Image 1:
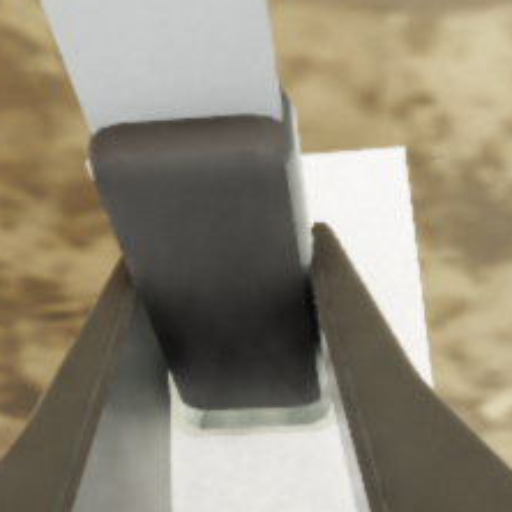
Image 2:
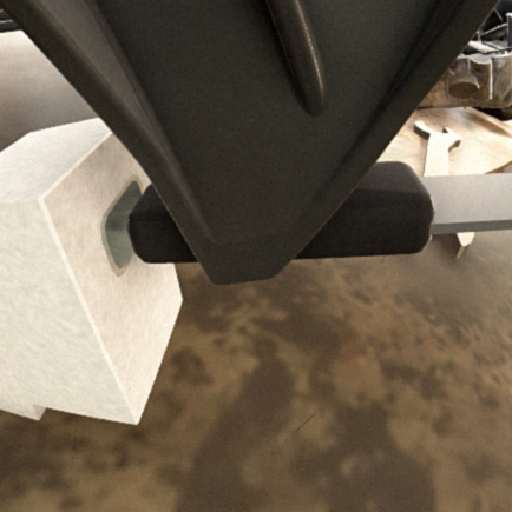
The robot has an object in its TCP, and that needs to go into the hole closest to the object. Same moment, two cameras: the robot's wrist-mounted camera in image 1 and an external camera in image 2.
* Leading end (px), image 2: (140, 219)
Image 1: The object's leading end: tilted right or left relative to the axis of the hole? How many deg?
0°
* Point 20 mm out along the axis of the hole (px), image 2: (223, 216)
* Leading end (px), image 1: (254, 379)
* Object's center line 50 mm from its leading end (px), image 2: (393, 204)
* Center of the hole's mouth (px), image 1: (255, 385)
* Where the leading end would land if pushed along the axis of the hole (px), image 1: (257, 389)
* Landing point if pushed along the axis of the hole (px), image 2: (127, 220)
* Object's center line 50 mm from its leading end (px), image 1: (194, 150)
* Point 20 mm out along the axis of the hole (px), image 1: (235, 313)
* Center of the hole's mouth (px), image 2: (128, 222)
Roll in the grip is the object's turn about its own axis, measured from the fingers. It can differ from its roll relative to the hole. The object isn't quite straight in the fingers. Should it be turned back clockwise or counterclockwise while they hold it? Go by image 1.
It should be turned back counterclockwise, 6 degrees.
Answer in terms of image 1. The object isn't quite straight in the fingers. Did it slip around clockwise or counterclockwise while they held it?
It slipped around clockwise, 6 degrees.
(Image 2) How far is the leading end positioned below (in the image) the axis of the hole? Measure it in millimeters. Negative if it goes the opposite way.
0
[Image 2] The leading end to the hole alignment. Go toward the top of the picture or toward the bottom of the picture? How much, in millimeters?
0 mm
